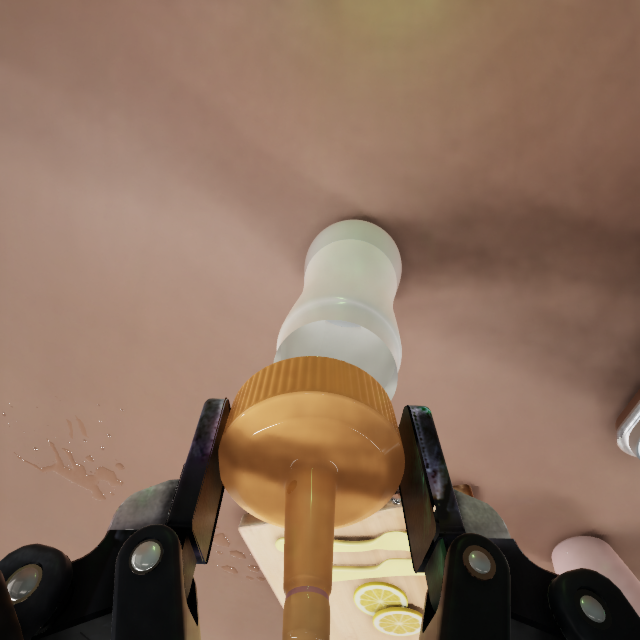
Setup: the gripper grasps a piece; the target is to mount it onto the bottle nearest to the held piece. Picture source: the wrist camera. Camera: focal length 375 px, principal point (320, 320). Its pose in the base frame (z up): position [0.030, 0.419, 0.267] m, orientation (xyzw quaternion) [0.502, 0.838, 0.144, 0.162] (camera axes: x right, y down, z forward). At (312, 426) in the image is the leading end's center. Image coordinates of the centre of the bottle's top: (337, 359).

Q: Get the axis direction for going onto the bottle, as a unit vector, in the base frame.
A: [0.00, 0.00, -1.00]

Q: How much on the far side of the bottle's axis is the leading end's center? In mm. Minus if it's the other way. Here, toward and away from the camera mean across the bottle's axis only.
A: 5

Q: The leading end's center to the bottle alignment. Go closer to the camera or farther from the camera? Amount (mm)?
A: closer, 5 mm

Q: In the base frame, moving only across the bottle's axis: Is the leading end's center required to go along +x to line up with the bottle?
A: no

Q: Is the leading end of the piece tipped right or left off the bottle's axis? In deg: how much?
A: left, 7°

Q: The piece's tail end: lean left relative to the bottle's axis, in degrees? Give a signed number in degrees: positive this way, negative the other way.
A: -7

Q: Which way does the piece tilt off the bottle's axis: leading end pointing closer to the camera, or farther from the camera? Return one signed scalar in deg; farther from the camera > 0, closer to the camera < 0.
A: 0

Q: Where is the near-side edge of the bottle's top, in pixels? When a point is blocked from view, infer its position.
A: (348, 303)

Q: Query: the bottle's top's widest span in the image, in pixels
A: 122 px

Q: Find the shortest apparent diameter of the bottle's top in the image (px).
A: 106 px

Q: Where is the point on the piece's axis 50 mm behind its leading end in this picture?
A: (307, 593)

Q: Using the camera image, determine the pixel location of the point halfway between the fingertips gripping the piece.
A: (312, 409)

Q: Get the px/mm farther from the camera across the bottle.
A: 2.1

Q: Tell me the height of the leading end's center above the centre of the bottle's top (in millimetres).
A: 38 mm

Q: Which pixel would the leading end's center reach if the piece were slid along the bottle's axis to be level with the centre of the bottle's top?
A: (325, 366)

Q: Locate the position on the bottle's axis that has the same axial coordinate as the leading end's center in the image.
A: (327, 417)
